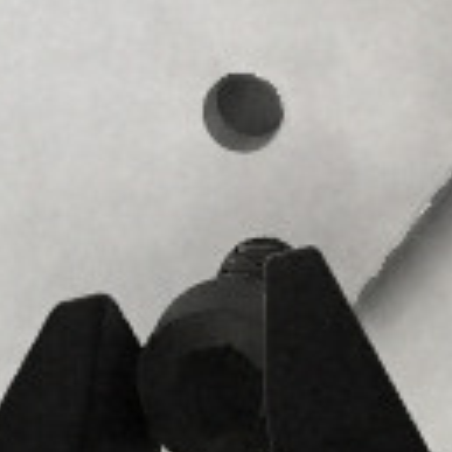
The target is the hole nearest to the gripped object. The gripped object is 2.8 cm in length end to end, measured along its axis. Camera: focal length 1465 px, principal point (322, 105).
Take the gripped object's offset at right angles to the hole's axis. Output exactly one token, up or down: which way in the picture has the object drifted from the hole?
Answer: down
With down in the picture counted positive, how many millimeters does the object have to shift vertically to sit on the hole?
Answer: -9.9 mm
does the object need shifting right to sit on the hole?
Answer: no
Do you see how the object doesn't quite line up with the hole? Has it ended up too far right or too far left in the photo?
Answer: It's ended up too far right.
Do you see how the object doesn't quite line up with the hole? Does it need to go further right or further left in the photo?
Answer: It needs to go further left.
